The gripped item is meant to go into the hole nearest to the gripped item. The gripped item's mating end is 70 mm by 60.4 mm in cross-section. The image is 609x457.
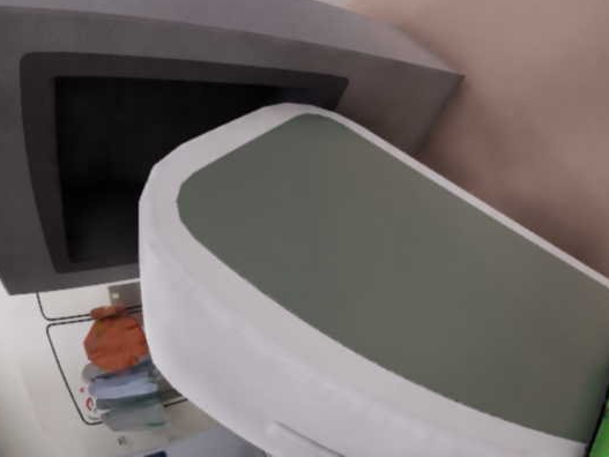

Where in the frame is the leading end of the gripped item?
(203, 210)
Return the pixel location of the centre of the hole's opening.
(185, 182)
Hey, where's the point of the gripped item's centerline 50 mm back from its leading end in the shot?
(361, 322)
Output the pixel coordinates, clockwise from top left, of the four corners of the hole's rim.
(45, 74), (330, 89), (264, 230), (69, 264)
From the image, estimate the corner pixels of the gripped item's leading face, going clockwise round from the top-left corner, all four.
(149, 154), (279, 97), (231, 236), (147, 309)
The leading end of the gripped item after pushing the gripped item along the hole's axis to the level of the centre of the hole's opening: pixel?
(192, 184)
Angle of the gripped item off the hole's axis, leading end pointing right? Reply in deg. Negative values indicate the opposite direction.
-25
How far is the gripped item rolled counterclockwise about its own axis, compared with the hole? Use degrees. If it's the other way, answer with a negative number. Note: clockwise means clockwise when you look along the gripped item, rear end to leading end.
0
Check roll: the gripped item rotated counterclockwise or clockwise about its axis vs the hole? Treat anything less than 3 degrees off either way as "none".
none
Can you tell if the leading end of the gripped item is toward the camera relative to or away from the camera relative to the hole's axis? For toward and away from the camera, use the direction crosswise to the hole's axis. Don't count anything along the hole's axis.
Away
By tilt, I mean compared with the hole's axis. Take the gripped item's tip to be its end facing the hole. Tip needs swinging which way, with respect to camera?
Away from the camera.
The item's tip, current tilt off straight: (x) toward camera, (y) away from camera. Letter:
x
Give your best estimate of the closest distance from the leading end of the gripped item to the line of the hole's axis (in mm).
3 mm
